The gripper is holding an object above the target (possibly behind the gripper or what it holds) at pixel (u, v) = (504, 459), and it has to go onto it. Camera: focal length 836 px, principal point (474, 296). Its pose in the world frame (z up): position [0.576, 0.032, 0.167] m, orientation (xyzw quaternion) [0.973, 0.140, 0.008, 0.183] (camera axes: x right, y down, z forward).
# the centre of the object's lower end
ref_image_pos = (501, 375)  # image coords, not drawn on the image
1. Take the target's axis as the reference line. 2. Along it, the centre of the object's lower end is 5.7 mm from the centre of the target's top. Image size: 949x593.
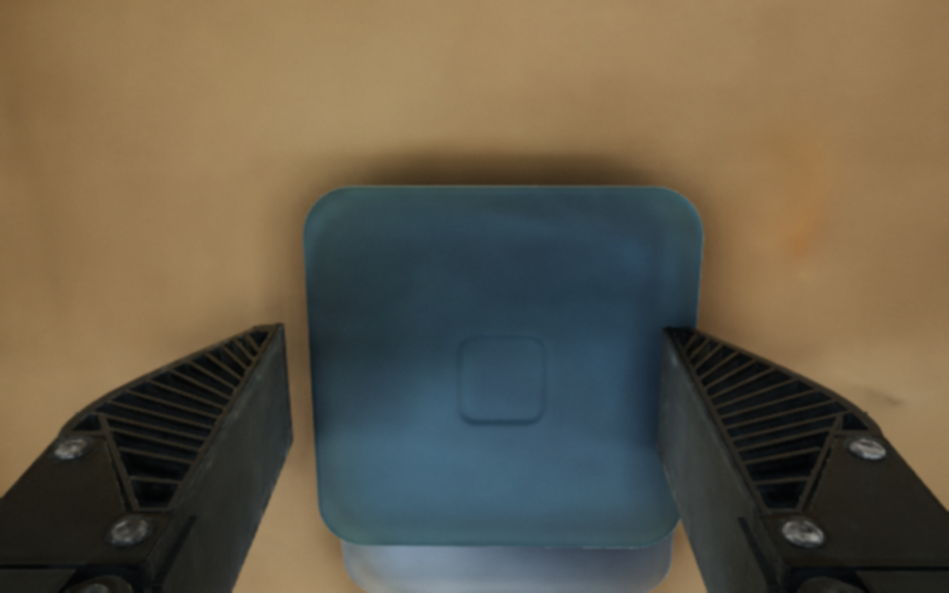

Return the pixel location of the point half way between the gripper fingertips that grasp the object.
(500, 357)

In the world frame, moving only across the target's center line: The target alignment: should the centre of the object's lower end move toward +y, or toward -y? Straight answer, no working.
-y

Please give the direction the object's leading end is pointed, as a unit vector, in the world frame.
[0.00, -0.09, -1.00]

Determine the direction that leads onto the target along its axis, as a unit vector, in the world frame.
[0.00, 0.00, -1.00]

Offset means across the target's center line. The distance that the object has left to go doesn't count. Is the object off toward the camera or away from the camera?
toward the camera

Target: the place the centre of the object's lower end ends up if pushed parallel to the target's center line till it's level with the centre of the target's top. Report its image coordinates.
(501, 362)

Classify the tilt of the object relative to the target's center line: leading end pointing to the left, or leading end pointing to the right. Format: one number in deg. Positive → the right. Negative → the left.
-1

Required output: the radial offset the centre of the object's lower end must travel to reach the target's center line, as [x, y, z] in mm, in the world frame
[7.1, -21.6, 0.0]

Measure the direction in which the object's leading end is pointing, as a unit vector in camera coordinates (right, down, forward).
[0.01, -0.27, 0.96]

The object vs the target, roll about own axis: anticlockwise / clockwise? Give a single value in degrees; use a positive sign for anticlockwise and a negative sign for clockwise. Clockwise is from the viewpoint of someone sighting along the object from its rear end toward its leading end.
-1

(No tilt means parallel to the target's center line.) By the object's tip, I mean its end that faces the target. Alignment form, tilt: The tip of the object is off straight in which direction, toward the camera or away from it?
The tip is off straight by 5° away from the camera.

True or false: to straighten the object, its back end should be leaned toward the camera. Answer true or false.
false

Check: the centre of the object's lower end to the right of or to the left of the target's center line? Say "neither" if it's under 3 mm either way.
neither

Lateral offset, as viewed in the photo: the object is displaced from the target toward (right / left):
Left
